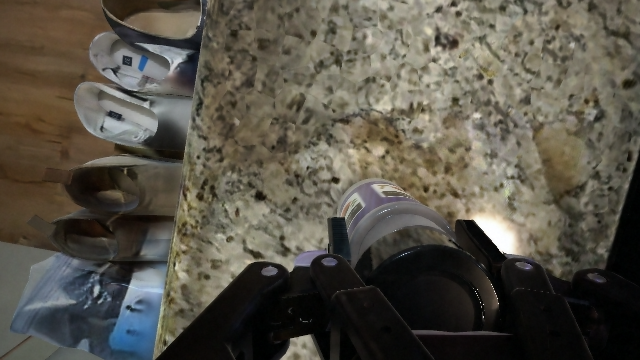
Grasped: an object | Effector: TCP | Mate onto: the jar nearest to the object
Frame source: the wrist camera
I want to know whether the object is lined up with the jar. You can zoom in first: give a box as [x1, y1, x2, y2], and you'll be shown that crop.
[250, 110, 500, 360]
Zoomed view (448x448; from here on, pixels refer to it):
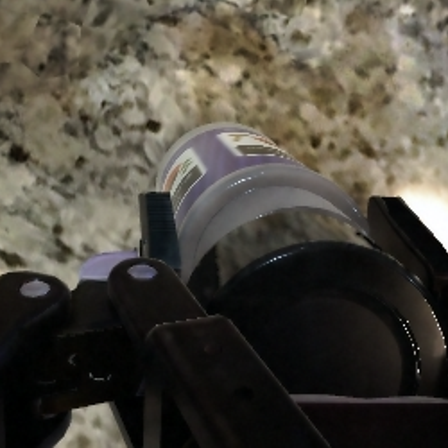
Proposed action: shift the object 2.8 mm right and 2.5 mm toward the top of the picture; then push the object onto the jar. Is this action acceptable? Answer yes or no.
Yes. It's already straight, so go ahead.
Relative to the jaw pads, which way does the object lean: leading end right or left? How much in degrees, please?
1° left
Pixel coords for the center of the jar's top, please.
(297, 298)
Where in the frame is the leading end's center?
(292, 322)
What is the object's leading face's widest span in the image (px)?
228
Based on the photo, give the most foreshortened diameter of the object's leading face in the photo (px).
216
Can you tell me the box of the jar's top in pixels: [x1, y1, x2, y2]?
[204, 206, 391, 386]
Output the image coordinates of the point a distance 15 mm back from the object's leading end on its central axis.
(312, 355)
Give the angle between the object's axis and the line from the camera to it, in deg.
25
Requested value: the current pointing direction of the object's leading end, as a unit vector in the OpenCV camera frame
[-0.01, -0.11, 0.99]
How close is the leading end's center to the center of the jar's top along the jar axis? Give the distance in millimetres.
6.7 mm
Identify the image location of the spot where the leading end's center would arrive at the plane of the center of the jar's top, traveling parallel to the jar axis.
(284, 309)
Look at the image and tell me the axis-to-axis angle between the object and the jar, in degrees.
1
